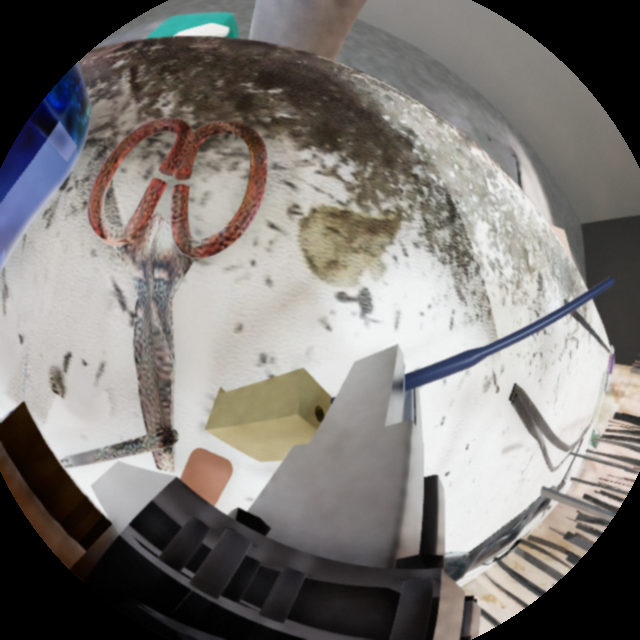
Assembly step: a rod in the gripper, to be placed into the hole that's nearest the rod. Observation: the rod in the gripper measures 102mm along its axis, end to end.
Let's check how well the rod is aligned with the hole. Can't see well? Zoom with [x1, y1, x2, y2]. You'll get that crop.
[270, 370, 370, 470]
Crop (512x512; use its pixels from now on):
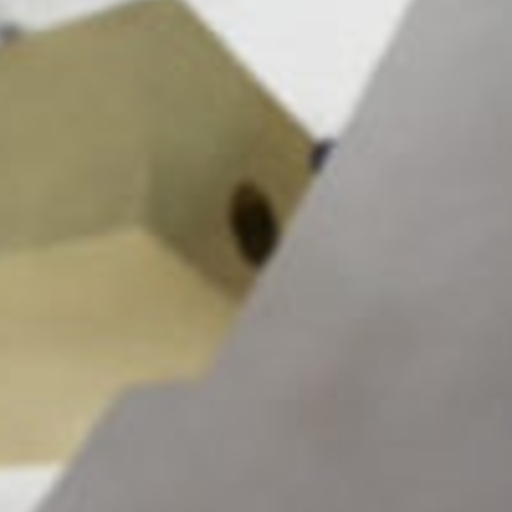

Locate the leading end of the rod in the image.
[332, 174]

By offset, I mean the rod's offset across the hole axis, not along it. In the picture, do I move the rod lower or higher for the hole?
Move it lower in the picture.

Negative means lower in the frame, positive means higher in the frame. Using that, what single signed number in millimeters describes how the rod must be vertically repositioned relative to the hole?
-2.1 mm

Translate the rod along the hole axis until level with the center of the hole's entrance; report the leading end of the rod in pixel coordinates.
[262, 192]

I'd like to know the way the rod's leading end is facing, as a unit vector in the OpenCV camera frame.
[-0.80, 0.39, 0.45]

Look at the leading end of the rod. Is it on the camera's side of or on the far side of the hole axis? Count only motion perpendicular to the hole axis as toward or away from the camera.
far side

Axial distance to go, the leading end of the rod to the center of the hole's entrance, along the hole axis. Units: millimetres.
5.4 mm

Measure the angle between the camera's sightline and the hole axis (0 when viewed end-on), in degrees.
62

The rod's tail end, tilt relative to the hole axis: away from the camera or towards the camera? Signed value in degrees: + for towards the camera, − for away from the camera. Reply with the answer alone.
+7
